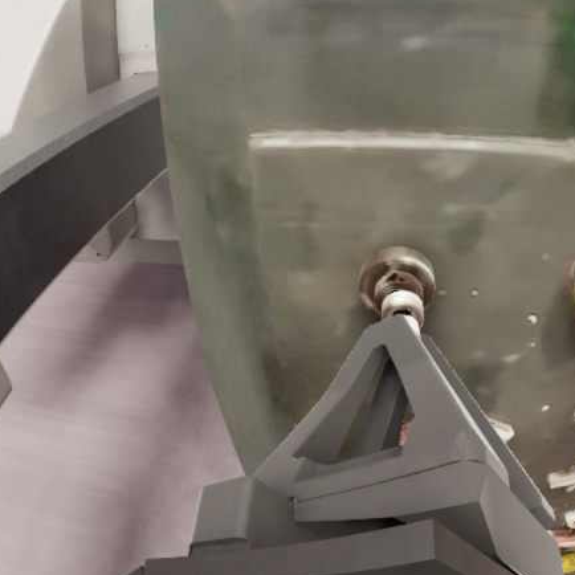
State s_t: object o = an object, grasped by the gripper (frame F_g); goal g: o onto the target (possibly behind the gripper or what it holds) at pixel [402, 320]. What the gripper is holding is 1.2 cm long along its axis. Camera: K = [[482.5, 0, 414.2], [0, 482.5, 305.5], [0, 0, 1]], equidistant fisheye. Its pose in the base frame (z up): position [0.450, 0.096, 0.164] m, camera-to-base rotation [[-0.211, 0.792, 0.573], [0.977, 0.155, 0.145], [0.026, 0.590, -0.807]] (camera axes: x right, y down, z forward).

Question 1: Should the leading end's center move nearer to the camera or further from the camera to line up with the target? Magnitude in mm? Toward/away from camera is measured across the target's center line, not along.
3 mm further
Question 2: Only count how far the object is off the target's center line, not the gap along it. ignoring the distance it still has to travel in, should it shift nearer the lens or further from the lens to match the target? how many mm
further from the lens, 3 mm
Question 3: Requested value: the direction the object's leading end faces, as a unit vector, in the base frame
[-0.05, -0.07, -1.00]
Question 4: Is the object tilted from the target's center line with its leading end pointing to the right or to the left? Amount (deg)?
3° left
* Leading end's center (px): (402, 325)
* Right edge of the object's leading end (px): (418, 324)
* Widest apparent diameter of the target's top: 43 px
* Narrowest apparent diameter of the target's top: 34 px
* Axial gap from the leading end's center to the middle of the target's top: 6 mm
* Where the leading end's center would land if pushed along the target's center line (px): (402, 314)
